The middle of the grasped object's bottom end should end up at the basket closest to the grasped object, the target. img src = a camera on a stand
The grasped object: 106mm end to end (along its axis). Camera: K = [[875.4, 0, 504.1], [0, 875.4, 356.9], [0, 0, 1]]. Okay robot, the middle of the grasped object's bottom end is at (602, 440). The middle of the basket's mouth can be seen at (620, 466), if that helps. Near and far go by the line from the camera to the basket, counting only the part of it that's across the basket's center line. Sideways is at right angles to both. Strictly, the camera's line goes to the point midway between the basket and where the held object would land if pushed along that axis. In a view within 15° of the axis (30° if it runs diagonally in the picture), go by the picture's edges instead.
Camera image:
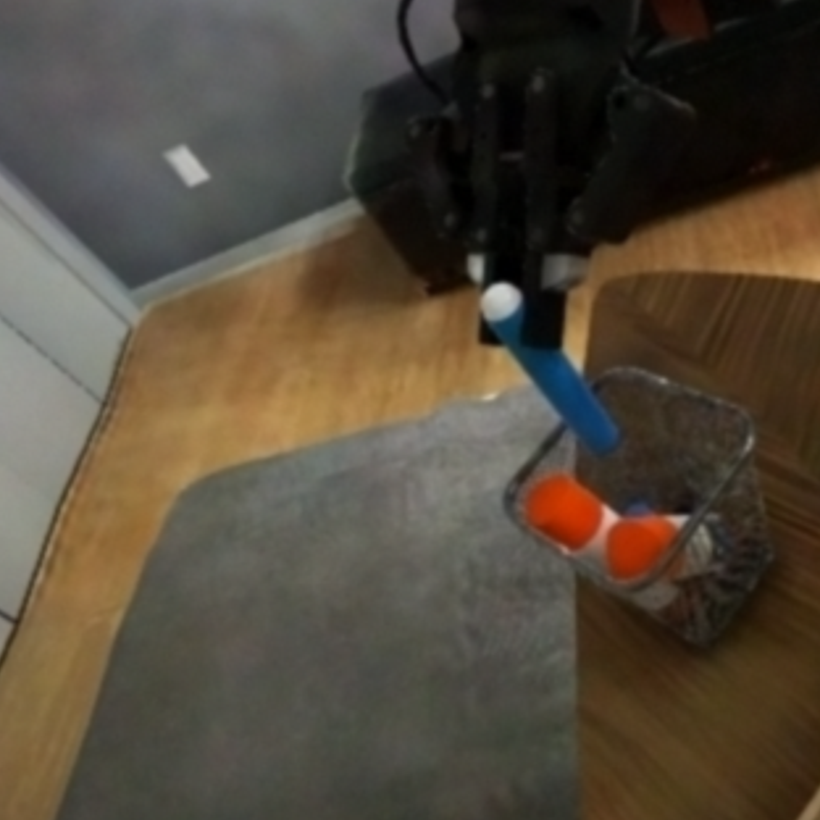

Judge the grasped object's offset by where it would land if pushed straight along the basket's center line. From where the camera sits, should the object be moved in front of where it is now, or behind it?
in front

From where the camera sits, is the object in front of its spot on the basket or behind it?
behind

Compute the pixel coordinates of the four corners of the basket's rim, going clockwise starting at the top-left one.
(610, 365), (757, 424), (633, 593), (497, 504)

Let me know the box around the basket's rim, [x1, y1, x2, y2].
[497, 365, 757, 593]

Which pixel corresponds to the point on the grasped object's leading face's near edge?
(610, 451)

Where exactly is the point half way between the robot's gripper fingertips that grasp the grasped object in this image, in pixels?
(520, 346)

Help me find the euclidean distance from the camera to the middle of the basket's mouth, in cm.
40.5 cm

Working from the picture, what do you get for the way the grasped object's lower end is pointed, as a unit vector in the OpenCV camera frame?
[0.48, 0.61, 0.63]

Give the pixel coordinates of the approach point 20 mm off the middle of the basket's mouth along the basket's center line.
(603, 442)

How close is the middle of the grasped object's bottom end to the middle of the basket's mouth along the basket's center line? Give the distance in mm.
3 mm

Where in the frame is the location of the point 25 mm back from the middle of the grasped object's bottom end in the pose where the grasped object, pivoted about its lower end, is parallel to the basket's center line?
(580, 409)

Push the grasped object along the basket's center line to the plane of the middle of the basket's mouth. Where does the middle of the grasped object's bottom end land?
(604, 443)

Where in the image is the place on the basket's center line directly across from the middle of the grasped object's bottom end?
(618, 463)
